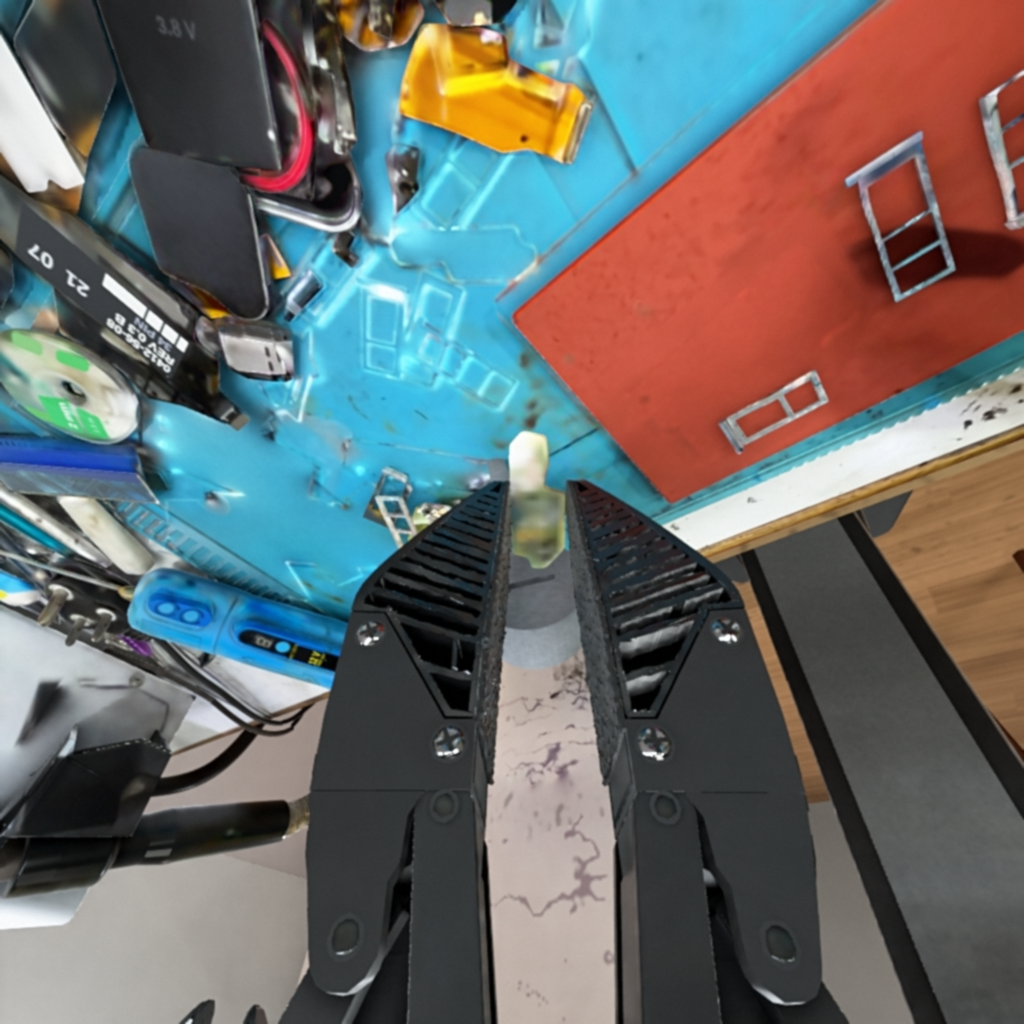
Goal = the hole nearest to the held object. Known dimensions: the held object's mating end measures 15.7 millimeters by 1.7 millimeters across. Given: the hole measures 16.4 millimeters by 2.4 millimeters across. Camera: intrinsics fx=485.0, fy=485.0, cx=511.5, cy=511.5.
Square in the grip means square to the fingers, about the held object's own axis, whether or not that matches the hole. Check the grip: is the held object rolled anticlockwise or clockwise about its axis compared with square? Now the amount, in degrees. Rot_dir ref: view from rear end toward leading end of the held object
anticlockwise, 3°

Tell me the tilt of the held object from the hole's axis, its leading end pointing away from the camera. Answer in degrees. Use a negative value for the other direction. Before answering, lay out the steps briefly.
Leading end at (541, 567)
30 mm back along its center line: (528, 483)
If it were straight, that would be at (530, 490)
The difference has a component of 7.3 px further from the camera
At about 2.38 px/mm, that's 7.3 / 2.38 = 3.1 mm
Its rear end leans asin(3.1 / 30) = 6° that way, so its leading end points nearer to the camera
Final answer: -6

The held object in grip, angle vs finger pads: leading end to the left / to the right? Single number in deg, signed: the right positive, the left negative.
7

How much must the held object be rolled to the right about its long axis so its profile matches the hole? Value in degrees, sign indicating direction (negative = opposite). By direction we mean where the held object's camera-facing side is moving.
8
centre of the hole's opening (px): (529, 582)
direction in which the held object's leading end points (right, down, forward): [0.15, 0.80, 0.58]
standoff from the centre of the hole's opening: 6.0 mm
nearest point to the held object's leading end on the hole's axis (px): (527, 569)
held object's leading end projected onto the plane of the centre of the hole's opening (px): (543, 580)
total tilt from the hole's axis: 6°
